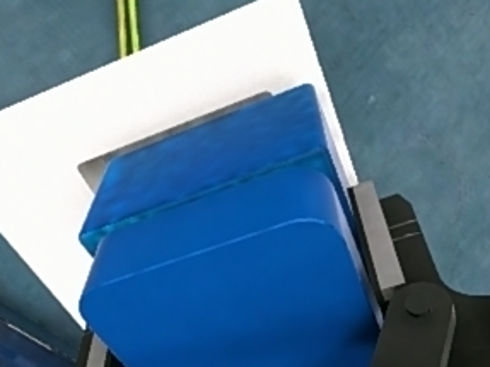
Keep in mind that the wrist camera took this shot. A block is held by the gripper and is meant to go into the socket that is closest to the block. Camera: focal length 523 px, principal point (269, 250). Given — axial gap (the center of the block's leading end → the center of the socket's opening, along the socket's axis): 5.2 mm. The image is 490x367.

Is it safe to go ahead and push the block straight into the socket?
Not yet. Tilt the block's tail end 2.6 degrees toward the camera, pivoting on its leading end. Move the block 11 mm left and 6 mm away from the camera. Then guide it straight in.
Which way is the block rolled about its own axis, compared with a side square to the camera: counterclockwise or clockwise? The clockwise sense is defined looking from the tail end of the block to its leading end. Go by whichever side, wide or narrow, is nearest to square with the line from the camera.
counterclockwise
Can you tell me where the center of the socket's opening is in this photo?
(214, 214)
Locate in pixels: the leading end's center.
(249, 209)
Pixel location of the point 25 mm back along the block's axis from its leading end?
(248, 262)
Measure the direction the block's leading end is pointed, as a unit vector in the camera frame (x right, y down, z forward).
[-0.02, -0.64, 0.77]
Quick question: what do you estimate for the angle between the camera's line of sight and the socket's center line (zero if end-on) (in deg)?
33.2 degrees
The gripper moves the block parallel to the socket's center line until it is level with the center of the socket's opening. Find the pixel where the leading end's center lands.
(249, 200)
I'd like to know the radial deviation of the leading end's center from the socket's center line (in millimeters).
12 mm
